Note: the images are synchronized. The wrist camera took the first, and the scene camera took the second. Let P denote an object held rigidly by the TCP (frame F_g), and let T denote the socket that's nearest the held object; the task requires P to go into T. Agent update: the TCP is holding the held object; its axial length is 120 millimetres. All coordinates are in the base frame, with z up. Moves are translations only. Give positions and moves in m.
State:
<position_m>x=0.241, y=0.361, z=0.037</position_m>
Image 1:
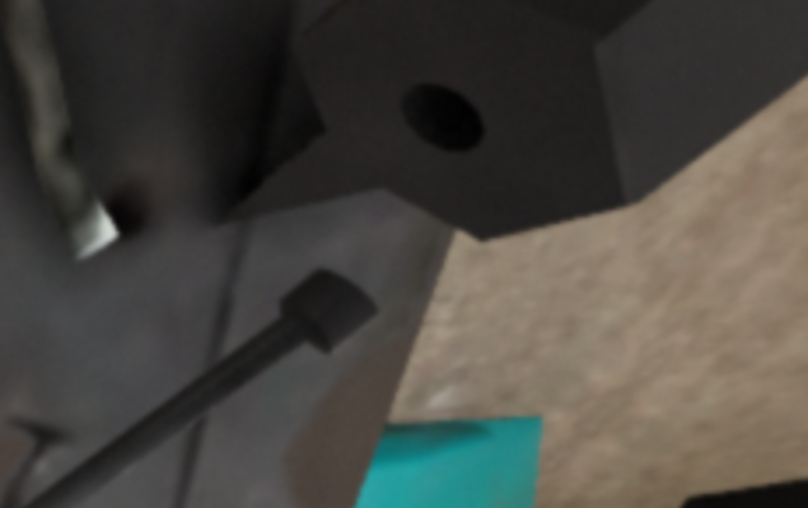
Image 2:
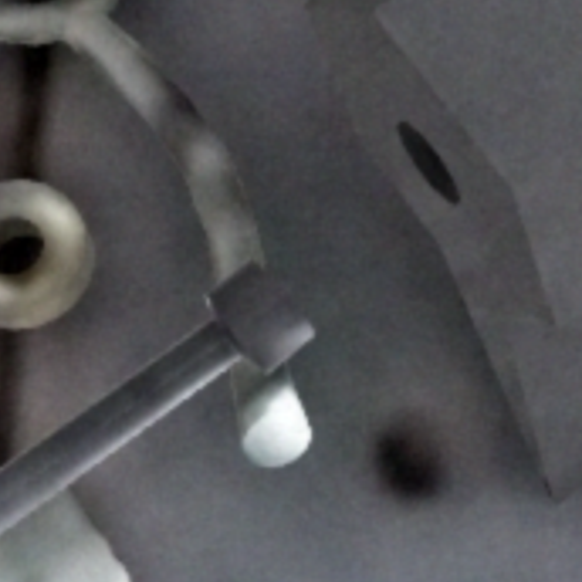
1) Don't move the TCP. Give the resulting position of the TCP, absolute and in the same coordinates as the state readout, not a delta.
x=0.241, y=0.361, z=0.037
